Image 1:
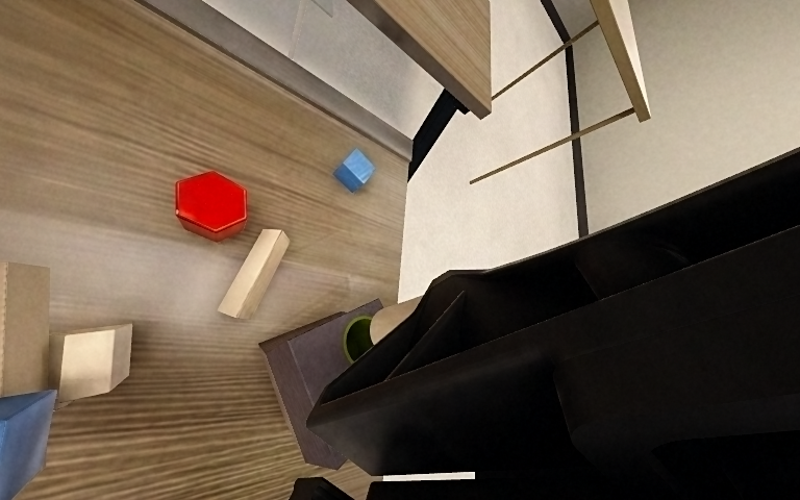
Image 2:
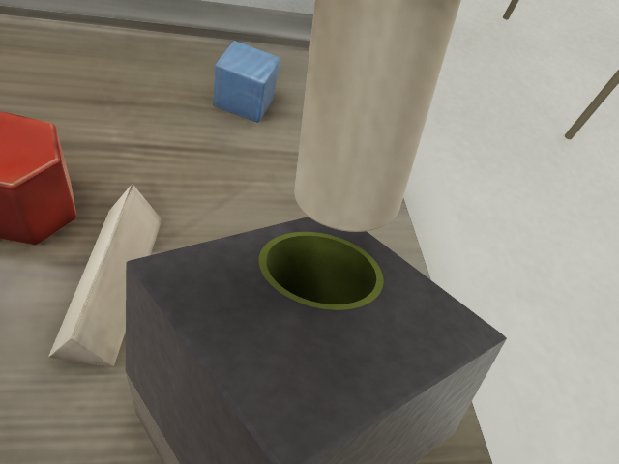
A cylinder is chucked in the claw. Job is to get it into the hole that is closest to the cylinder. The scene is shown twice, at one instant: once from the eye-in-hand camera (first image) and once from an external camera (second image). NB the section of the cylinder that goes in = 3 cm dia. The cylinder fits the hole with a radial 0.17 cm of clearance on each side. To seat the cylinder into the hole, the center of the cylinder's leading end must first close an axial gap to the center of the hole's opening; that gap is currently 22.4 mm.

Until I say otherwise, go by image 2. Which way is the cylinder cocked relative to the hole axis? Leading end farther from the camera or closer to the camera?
Farther

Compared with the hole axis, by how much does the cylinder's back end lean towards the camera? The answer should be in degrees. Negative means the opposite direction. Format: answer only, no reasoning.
11

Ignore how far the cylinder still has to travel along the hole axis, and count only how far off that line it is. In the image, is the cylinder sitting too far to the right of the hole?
Yes

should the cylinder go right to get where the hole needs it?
no

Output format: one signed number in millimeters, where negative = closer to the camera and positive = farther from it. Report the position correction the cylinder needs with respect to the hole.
-3.7

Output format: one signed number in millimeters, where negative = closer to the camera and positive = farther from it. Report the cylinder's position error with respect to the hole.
3.7

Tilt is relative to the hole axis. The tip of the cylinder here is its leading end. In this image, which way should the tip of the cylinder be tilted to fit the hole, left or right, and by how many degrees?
Left, 3 degrees

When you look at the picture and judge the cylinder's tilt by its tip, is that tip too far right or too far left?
The tip is too far right.
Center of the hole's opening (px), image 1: [367, 341]
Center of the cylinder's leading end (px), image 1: [389, 330]
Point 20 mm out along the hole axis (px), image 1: [383, 335]
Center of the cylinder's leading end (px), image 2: [347, 197]
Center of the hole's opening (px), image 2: [321, 266]
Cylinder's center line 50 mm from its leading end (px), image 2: [383, 13]
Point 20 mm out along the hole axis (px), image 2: [337, 209]
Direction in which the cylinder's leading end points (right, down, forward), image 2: [-0.10, 0.74, 0.67]
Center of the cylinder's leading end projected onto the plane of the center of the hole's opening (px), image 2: [329, 261]
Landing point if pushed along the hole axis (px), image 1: [370, 338]

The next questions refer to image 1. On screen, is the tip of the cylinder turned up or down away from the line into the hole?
up

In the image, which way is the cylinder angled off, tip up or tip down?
Tip up

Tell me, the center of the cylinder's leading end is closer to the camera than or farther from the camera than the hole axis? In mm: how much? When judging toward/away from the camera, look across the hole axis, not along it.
Farther, 3.8 mm
